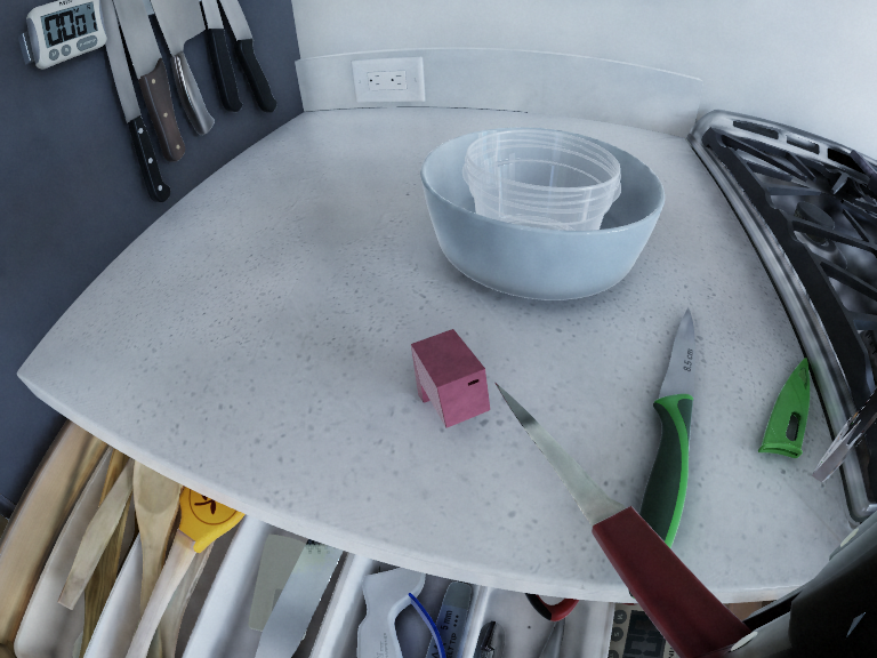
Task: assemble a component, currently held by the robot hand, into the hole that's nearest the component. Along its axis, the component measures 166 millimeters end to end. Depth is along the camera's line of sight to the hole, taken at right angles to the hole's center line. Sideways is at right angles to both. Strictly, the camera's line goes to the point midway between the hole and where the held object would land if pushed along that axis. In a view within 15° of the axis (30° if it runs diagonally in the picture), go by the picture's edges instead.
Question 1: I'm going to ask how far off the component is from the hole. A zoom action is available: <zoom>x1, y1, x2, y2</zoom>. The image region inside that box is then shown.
<zoom>440, 330, 560, 450</zoom>
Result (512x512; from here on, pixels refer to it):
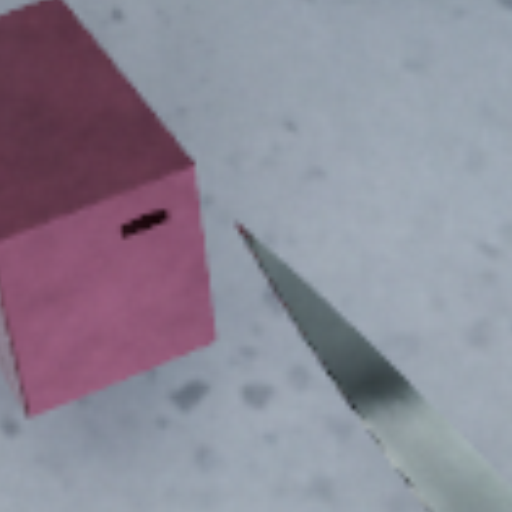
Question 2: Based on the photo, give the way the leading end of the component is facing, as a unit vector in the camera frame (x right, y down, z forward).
[-0.32, -0.41, 0.85]
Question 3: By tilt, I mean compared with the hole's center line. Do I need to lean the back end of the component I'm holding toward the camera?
No.
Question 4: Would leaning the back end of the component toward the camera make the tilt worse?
Yes
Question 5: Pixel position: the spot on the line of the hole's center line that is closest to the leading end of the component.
(174, 263)
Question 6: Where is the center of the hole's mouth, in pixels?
(144, 222)
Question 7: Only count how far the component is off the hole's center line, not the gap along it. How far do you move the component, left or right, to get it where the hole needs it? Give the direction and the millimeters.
7.1 mm left
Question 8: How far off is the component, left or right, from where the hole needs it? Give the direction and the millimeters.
7.1 mm right
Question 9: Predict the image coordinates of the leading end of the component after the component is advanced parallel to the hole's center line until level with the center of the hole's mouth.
(204, 183)
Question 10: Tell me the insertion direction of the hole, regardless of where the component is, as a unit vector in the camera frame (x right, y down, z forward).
[-0.35, -0.47, 0.81]
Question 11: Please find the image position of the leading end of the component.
(236, 223)
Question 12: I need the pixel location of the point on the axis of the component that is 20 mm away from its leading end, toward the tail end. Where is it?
(332, 338)
